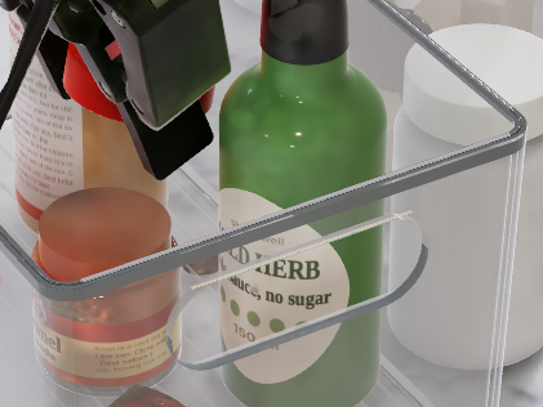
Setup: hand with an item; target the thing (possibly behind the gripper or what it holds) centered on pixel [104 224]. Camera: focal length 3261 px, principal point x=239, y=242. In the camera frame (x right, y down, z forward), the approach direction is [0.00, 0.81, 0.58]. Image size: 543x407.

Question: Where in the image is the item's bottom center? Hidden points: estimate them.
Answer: x=138, y=90
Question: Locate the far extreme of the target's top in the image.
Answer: x=104, y=186
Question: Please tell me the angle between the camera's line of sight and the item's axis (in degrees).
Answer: 64
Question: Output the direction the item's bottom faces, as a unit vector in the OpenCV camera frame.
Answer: [-0.15, 0.86, 0.48]
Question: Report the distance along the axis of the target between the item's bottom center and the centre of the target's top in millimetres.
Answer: 40 mm
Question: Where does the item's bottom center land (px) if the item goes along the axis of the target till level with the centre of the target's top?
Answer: x=140, y=202
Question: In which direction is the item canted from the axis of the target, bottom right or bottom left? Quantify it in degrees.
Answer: 9° left
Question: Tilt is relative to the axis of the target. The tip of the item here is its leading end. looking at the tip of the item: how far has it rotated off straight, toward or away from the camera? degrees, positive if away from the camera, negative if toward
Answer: -6°
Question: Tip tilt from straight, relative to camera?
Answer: 6° toward the camera.
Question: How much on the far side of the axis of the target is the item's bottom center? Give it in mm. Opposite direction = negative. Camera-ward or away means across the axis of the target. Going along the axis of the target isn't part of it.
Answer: 11
